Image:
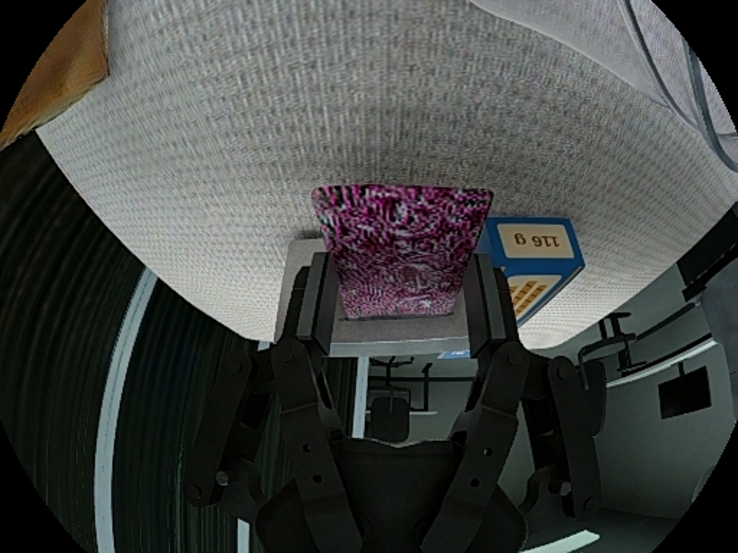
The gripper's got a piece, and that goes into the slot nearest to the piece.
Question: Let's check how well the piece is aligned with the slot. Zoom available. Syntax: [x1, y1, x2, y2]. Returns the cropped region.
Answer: [250, 160, 480, 390]
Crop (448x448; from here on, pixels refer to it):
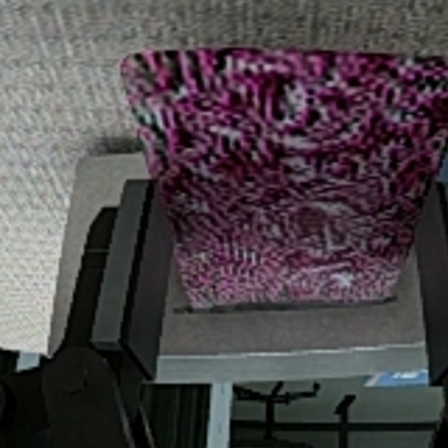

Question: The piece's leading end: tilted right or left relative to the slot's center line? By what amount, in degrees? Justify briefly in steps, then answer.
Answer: Leading end at [292, 302]
50 mm back along its center line: [296, 196]
If it were straight, that would be at [295, 207]
The difference has a component of 1.1 px right
At about 4.94 px/mm, that's 1.1 / 4.94 = 0.2 mm
Its back end leans asin(0.2 / 50) = 0° that way
Answer: 0°

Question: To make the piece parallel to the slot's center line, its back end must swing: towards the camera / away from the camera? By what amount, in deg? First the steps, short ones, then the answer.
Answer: If it were straight, the piece would be seen about 22° from end-on
It's seen about 25° from end-on
Its back end leans 25 - 22 = 3° away from the camera, so its leading end points towards the camera
Answer: Towards, 3°

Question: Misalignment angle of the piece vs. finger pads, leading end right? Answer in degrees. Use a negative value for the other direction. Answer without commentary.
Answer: 0
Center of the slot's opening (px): [286, 304]
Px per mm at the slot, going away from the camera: 3.2
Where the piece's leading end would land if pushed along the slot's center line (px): [292, 305]
